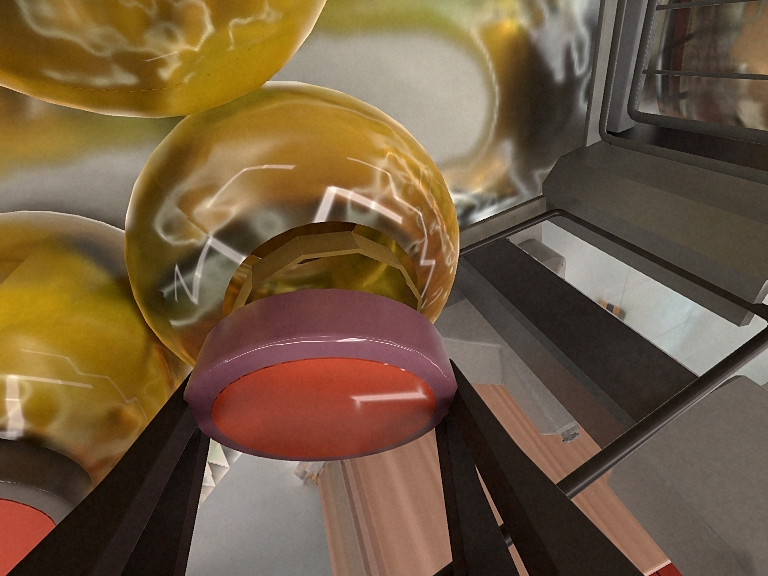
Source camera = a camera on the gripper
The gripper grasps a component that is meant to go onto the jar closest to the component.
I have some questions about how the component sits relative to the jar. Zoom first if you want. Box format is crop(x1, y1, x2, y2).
crop(60, 100, 460, 500)
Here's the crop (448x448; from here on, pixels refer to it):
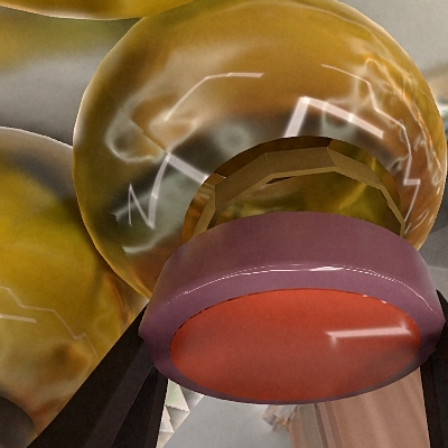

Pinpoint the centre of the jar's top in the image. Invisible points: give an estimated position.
(307, 260)

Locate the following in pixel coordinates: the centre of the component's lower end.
(302, 303)

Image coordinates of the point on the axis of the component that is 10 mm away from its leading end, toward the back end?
(301, 337)

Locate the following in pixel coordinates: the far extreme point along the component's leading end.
(323, 358)

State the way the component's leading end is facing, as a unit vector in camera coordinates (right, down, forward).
[-0.10, -0.70, 0.70]

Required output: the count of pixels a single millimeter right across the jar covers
3.5

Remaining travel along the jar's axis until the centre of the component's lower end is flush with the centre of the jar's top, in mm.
11 mm

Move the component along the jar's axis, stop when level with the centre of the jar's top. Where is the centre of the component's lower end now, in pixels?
(295, 276)

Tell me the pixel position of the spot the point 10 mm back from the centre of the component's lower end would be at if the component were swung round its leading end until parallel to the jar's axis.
(310, 332)

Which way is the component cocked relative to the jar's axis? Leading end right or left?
right

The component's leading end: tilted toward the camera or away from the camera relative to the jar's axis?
toward

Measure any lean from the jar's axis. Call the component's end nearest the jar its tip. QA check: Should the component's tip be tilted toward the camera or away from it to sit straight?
The tip should be tilted 8° away from the camera.

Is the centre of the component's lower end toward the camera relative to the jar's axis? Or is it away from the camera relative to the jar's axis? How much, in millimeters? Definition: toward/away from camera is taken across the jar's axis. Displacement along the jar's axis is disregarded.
4 mm away

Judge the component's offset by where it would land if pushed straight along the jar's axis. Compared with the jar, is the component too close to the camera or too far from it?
Too far
